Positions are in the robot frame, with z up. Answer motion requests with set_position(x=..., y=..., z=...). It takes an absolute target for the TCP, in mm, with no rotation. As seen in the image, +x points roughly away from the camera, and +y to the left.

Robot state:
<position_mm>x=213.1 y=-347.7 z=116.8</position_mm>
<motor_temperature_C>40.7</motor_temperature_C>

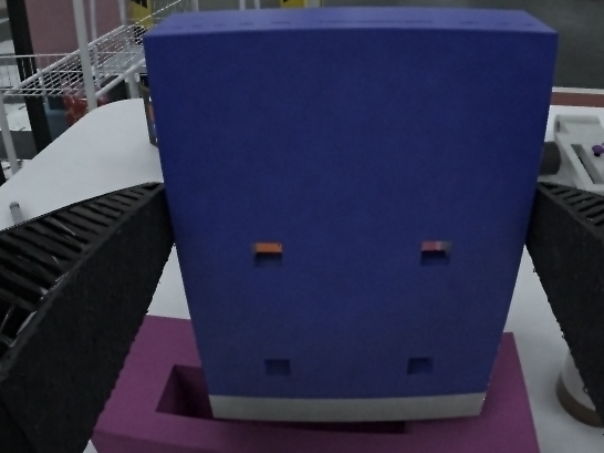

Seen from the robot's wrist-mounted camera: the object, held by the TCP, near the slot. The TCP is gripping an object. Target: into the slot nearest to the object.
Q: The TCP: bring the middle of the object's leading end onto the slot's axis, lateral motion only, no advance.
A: set_position(x=216.4, y=-329.2, z=116.8)
